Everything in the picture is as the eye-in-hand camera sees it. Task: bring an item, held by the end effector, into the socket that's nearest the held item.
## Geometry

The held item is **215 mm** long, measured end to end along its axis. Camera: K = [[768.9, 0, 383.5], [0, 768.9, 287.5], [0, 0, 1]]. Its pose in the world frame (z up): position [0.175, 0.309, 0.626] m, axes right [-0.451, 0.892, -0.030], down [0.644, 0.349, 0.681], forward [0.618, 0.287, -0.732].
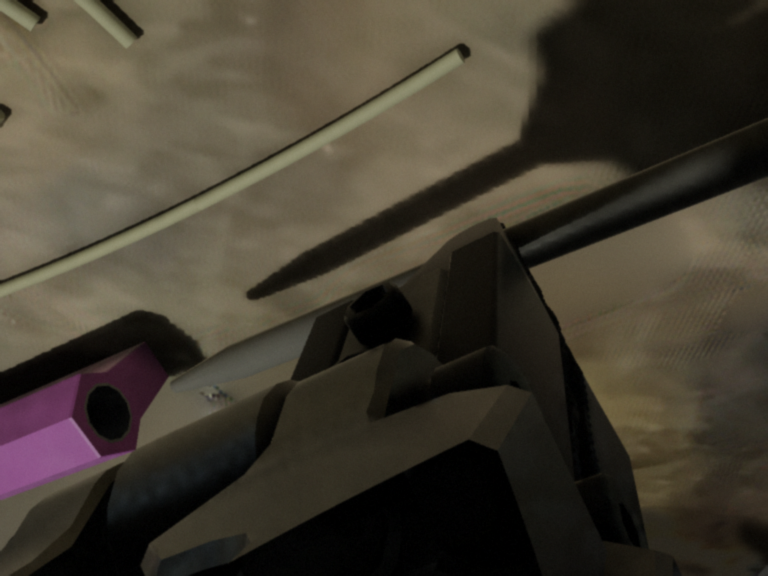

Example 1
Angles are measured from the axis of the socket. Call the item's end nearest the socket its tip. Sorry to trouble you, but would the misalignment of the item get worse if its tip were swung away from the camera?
Yes
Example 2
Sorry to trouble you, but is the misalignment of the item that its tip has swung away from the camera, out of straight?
Yes
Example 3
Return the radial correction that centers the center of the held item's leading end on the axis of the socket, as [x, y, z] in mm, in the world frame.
[1.0, 1.6, -2.4]
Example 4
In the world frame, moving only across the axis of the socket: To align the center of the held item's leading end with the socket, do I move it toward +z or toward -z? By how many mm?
-z, 2.4 mm
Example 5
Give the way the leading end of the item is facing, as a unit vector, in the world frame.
[0.88, -0.46, -0.11]
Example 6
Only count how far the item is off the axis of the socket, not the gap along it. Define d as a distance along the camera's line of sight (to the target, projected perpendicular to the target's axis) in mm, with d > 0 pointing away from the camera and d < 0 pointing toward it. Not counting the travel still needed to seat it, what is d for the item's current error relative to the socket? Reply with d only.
-3.0
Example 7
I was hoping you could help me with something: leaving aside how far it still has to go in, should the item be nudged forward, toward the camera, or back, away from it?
back
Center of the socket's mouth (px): [109, 412]
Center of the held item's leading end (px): [175, 386]
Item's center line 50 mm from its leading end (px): [417, 289]
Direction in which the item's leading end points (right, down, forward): [-0.80, 0.33, 0.49]
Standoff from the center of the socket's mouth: 18.3 mm
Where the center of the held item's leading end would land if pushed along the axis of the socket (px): [97, 417]
